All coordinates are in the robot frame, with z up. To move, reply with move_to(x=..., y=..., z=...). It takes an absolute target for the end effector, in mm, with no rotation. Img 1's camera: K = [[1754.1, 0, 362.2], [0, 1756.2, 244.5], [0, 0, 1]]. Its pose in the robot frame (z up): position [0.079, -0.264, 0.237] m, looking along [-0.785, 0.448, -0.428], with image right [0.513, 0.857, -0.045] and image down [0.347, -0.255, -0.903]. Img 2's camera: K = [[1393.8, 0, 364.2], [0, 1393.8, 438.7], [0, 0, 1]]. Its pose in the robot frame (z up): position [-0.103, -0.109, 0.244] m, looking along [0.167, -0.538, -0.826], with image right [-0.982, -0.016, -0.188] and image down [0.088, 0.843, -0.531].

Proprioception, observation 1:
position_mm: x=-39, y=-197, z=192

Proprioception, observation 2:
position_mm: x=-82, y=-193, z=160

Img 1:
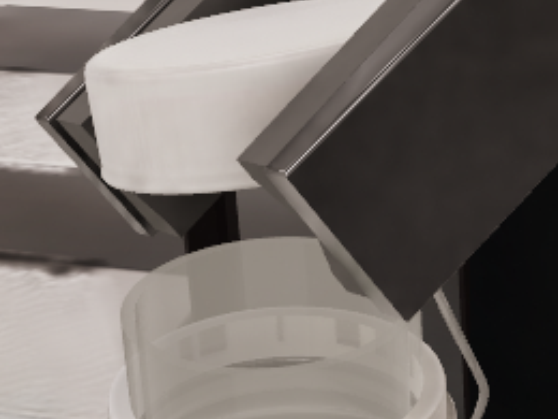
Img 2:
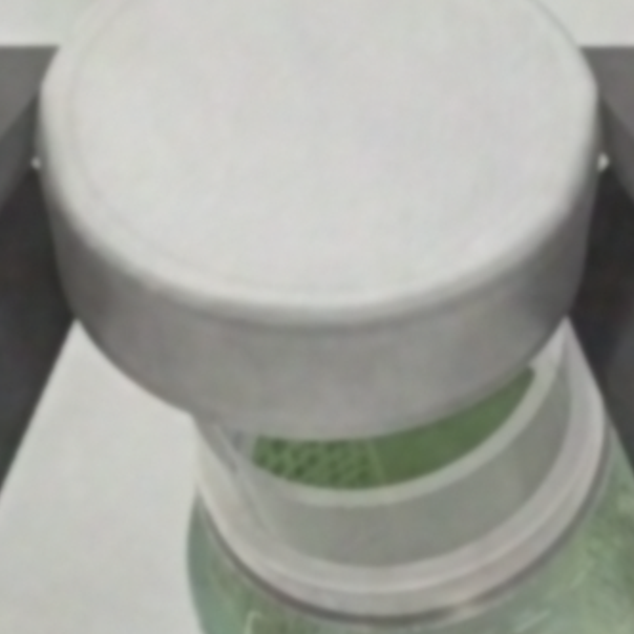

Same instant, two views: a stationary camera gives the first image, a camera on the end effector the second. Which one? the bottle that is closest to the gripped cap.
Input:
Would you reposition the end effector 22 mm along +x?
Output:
move_to(x=-60, y=-193, z=160)
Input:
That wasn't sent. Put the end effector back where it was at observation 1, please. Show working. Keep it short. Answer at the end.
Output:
Now at x=-82, y=-193, z=160
Move by x=43, y=-4, z=32
x: -82 + 43 = -39
y: -193 - 4 = -197
z: 160 + 32 = 192
Final answer: move_to(x=-39, y=-197, z=192)
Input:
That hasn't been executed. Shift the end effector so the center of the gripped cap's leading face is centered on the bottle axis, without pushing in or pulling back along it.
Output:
move_to(x=-82, y=-196, z=160)
